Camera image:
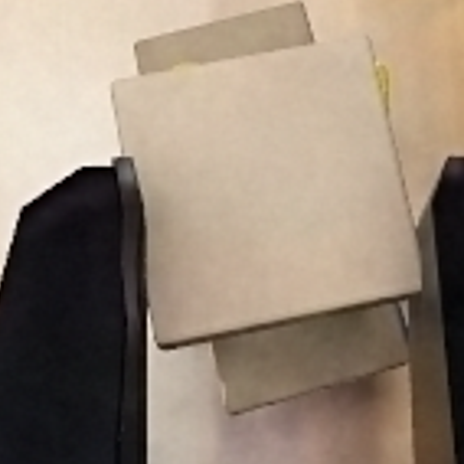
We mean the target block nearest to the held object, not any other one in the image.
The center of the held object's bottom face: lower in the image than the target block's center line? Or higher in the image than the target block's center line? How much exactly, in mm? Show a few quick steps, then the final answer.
Leading end at x=260, y=203, target block at x=282, y=161
Gap along the axis ≈ 13.7 mm
Pushed straight on, it lands at x=255, y=222
Its miss has a component of 61.2 px down in the image
Scale that way ≈ 7.59 px/mm
Offset = 61.2 / 7.59 = 8.1 mm
Answer: Lower, 8.1 mm

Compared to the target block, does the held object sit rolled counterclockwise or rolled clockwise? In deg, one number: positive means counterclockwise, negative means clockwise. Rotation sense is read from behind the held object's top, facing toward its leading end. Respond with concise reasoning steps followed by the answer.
Across its leading end, its midline runs from x=136, y=227 to x=380, y=179
Matched to the target block, that would run from x=134, y=204 to x=383, y=202
So it's rolled about 11° counterclockwise
Answer: 11

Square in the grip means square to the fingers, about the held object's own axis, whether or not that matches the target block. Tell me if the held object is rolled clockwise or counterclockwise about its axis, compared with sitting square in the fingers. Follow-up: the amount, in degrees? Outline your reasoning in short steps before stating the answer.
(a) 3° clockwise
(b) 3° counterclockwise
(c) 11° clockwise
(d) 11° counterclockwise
Across its leading end, its midline runs from x=136, y=227 to x=380, y=179
Square in the fingers, that would run from x=134, y=204 to x=383, y=202
So it's rolled about 11° counterclockwise
Answer: d

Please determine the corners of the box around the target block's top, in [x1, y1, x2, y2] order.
[169, 60, 399, 269]

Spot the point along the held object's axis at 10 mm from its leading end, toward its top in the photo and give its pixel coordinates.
x=265, y=189

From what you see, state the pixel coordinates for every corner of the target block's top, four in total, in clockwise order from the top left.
x=170, y=61, x=388, y=60, x=399, y=266, x=169, y=269

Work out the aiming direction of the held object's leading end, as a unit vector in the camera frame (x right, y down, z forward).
[-0.07, 0.28, 0.96]

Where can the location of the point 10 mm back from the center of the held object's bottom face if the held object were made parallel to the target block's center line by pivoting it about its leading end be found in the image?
x=264, y=186

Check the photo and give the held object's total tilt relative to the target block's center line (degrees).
2°
